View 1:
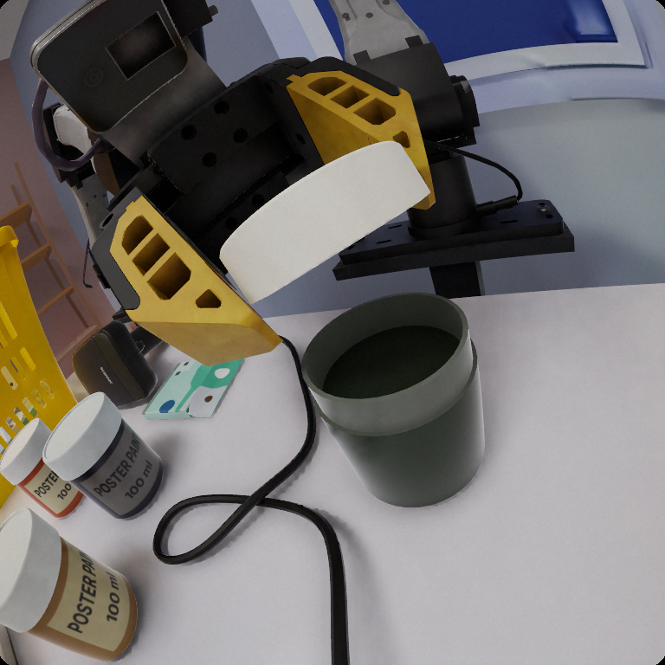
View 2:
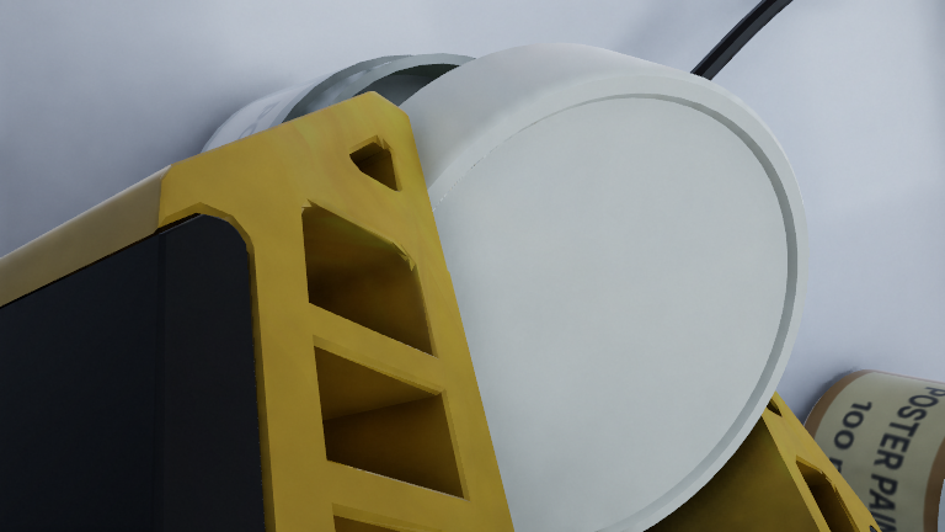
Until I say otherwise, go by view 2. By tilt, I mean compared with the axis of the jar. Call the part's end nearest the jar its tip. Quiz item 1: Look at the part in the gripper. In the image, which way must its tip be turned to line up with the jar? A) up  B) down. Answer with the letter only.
B
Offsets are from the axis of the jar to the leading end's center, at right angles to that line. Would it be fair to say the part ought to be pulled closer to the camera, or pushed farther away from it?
pushed
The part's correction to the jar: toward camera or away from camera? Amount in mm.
Away from camera, 2.9 mm.
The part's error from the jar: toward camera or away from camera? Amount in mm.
Toward camera, 2.9 mm.
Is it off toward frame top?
No
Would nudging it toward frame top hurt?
No
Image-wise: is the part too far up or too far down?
Too far down
